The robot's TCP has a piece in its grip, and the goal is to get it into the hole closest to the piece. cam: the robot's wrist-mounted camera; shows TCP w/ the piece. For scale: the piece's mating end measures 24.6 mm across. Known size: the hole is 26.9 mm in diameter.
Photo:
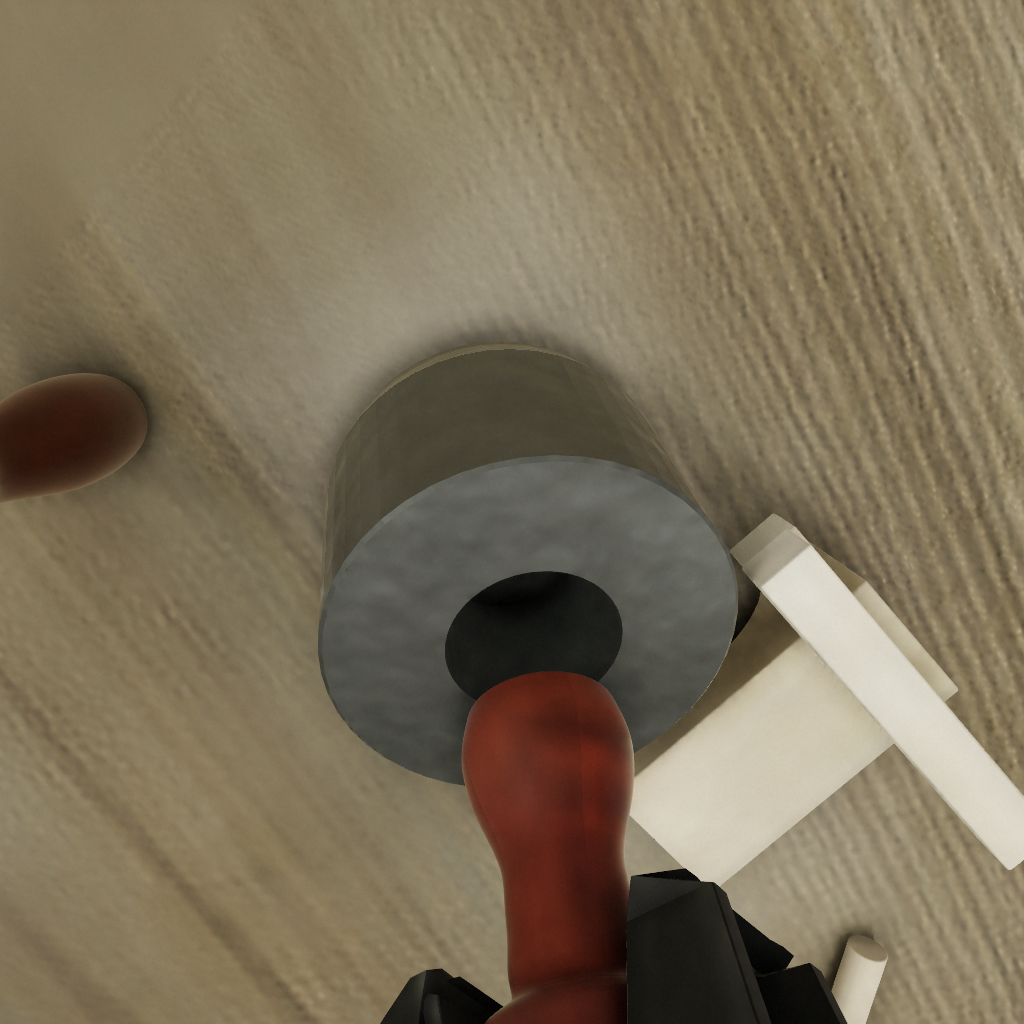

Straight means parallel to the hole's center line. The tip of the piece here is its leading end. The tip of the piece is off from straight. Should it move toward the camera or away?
away
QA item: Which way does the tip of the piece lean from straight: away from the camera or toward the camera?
The tip leans 8° toward the camera.
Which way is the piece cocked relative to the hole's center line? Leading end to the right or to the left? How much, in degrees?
5 degrees right
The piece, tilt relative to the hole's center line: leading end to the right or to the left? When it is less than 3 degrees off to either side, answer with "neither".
Right
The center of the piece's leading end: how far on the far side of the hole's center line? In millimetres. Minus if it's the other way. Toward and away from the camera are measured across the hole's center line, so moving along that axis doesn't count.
+9.0
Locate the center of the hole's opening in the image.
(534, 644)
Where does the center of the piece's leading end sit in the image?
(541, 716)
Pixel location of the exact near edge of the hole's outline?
(517, 574)
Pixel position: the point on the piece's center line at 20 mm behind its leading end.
(559, 841)
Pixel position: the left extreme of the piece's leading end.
(466, 730)
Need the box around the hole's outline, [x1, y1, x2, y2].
[444, 571, 622, 710]
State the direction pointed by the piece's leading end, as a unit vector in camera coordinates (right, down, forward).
[-0.10, -0.66, 0.75]
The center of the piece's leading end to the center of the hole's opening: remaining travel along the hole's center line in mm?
5.7 mm
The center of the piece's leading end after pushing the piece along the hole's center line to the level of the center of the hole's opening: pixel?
(534, 689)
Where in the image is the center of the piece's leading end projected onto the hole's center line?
(541, 670)
